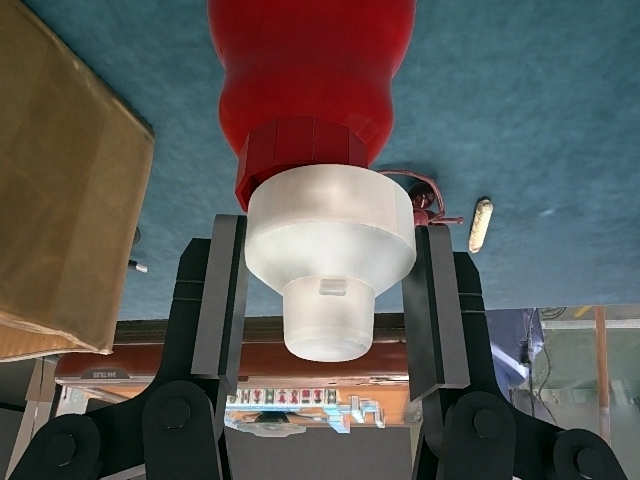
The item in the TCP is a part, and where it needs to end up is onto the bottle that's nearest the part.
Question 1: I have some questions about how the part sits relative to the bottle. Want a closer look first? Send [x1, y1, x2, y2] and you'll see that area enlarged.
[180, 40, 550, 410]
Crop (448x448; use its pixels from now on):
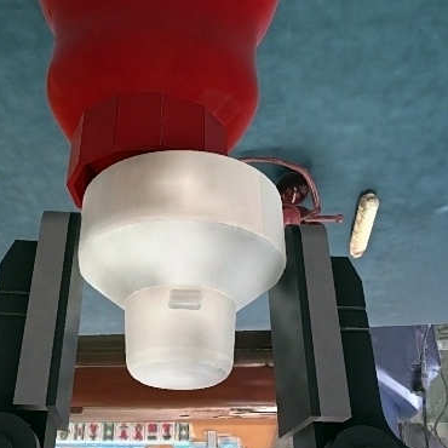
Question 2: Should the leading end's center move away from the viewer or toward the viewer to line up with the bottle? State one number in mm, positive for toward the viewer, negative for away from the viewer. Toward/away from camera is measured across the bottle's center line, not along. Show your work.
Leading end at (181, 209), bottle at (148, 193)
Gap along the axis ≈ 5.2 mm
Pushed straight on, it lands at (182, 188)
Its miss has a component of 6.4 px toward the viewer
Scale that way ≈ 2.47 px/mm
Offset = 6.4 / 2.47 = 2.6 mm
Answer: -2.6
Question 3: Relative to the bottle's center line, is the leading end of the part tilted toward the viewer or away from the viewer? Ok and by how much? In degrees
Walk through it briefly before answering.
If it were straight, the part would be seen about 59° from end-on
It's seen about 58° from end-on
Its tail end leans 59 - 58 = 1° toward the viewer, so its leading end points away from the viewer
Answer: away, 1°
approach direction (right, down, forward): [0.02, -0.89, 0.46]
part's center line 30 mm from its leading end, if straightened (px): (179, 347)
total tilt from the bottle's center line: 1°
